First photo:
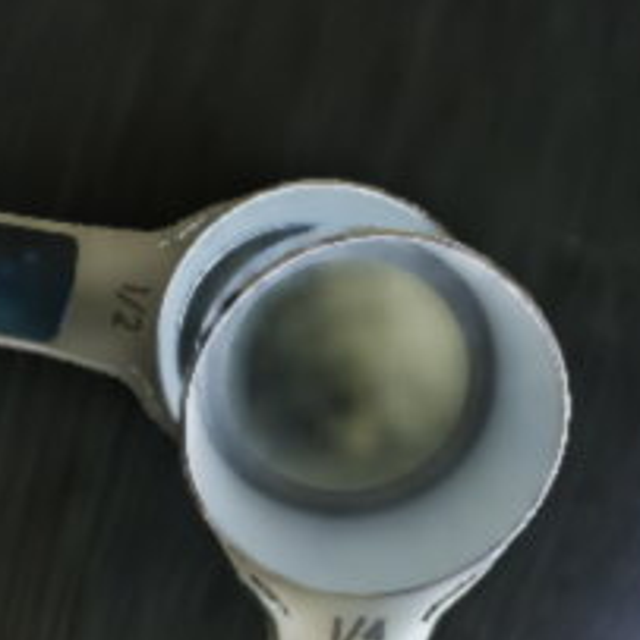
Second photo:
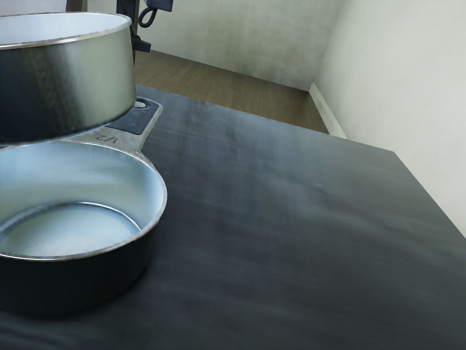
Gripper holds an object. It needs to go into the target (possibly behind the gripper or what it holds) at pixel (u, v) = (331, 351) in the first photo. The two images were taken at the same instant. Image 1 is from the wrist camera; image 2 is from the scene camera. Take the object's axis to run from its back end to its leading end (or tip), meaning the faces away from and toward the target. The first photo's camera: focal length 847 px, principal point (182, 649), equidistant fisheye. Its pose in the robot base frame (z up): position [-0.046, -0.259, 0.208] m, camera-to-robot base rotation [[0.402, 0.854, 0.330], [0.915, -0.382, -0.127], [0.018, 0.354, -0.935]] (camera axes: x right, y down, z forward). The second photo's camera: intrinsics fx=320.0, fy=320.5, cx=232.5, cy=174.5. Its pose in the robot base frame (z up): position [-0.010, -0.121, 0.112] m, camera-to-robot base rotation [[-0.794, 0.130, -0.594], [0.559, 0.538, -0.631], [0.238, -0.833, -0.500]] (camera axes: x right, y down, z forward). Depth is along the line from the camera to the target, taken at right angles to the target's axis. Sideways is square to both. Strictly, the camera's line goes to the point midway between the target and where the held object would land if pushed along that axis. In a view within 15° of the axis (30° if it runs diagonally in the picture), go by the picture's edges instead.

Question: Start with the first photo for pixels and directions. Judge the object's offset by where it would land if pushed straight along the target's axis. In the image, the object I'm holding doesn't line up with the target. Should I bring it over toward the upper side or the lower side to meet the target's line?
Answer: upper
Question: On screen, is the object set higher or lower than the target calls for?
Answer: lower
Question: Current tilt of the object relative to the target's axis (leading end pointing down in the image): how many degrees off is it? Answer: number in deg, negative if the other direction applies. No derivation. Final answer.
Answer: -15
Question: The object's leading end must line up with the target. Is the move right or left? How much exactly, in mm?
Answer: 2 mm right
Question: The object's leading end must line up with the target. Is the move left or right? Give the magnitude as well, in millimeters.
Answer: 2 mm right
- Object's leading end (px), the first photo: (349, 377)
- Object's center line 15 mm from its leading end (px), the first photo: (367, 406)
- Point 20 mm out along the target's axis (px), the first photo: (352, 353)
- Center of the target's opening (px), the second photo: (68, 185)
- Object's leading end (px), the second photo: (54, 110)
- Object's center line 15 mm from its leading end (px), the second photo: (38, 63)
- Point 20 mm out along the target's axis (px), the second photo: (67, 137)
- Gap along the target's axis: 29 mm
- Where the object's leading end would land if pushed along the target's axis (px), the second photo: (57, 181)
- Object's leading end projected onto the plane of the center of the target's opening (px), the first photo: (320, 371)
